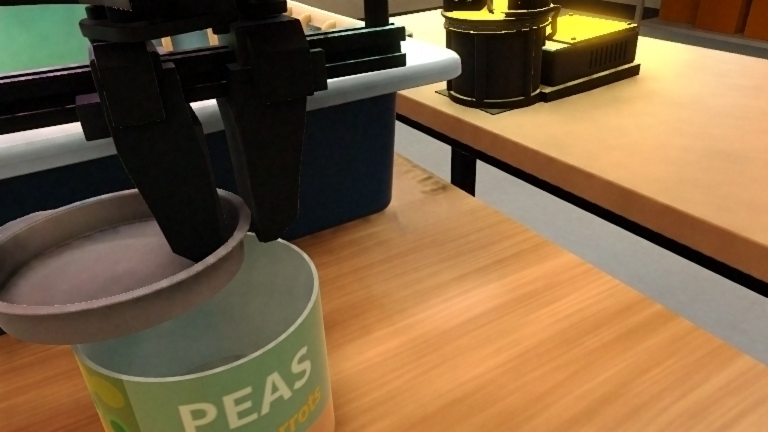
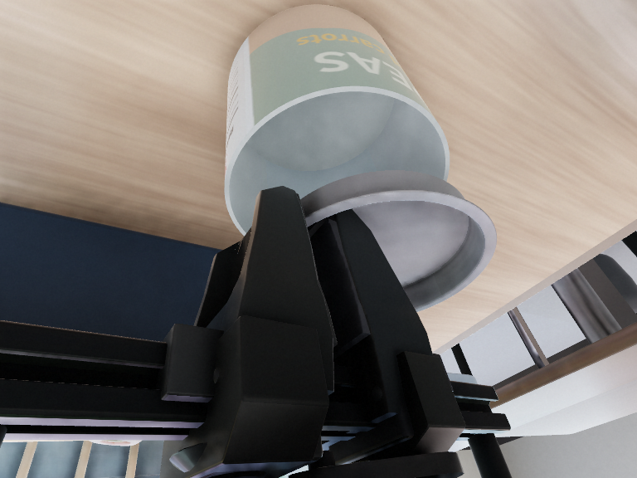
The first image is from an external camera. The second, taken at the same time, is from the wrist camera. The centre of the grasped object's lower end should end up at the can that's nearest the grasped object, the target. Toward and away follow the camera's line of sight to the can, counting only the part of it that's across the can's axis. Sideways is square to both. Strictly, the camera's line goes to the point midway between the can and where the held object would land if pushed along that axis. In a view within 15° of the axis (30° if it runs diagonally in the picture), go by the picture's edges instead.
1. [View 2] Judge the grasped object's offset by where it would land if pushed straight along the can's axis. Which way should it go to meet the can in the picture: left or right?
Left
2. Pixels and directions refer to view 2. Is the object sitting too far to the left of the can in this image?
No
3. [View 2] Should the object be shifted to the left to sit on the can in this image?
Yes
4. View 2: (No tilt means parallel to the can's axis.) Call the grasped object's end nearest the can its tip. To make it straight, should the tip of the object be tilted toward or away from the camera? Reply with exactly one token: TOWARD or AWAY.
AWAY
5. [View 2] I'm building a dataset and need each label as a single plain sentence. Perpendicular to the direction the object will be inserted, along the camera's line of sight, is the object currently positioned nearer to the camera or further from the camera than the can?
It is positioned further from the camera.
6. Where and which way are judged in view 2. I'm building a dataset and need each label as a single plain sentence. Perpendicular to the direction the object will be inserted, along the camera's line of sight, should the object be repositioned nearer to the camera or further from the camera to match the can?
It should be repositioned nearer to the camera.
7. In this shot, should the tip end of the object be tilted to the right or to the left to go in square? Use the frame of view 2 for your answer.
It should be tilted to the left.
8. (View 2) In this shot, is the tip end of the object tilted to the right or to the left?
It's tilted to the right.
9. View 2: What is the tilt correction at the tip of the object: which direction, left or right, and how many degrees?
Left, 3°
